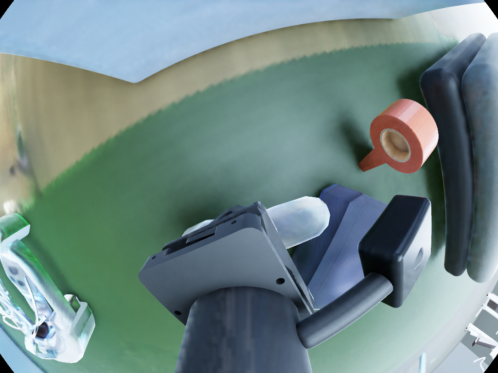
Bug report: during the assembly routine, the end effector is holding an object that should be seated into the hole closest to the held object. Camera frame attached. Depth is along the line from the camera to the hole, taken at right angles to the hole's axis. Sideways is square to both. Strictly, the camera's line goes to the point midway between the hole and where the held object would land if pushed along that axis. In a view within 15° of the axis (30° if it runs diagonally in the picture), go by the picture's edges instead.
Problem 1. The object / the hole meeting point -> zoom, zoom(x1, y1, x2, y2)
zoom(260, 90, 450, 280)
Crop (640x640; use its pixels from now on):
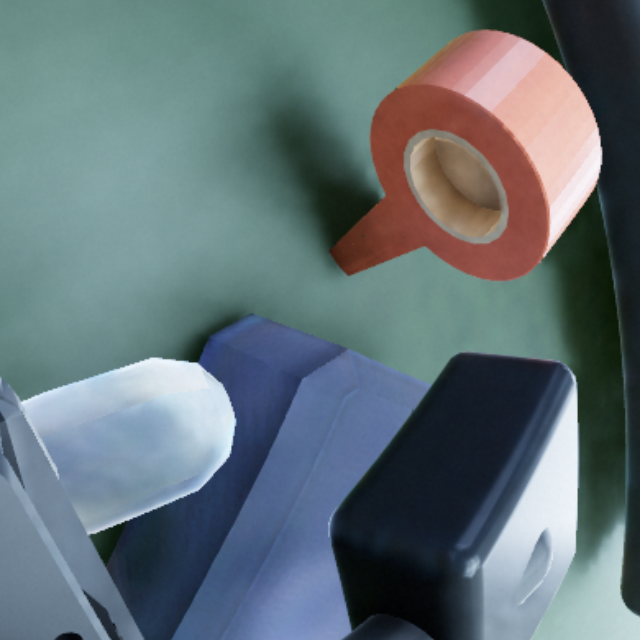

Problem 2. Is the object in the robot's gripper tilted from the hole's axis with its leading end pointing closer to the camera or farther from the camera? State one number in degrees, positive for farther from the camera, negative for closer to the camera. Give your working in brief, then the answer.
If it were straight, the object would be seen about 75° from end-on
It's seen about 84° from end-on
Its rear end leans 84 - 75 = 9° farther from the camera, so its leading end points closer to the camera
So: -9

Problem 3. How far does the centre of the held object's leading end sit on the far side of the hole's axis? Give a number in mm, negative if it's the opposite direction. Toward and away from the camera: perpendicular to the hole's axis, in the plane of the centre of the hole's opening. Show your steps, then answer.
Leading end at (228, 403), hole at (454, 188)
Gap along the axis ≈ 101.3 mm
Pushed straight in, it lands at (463, 182)
Its miss has a component of 10.5 px closer to the camera
Scale that way ≈ 2.07 px/mm
Offset = 10.5 / 2.07 = 5.1 mm
So: -5.1

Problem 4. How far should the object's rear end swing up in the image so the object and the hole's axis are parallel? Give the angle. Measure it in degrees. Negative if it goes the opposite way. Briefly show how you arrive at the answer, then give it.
Leading end at (228, 403)
30 mm back along its center line: (113, 446)
If it were straight, that would be at (133, 480)
The difference has a component of 39.8 px up in the image
At about 4.09 px/mm, that's 39.8 / 4.09 = 9.7 mm
Its rear end leans asin(9.7 / 30) = 19° that way, so its leading end points down in the image
So: -19

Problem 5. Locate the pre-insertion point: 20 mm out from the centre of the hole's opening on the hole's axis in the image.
(419, 224)

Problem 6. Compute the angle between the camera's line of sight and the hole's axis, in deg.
50 degrees

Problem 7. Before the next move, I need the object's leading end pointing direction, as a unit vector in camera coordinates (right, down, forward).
[0.91, -0.35, -0.20]

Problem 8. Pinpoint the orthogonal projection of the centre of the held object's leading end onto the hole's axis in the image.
(222, 404)
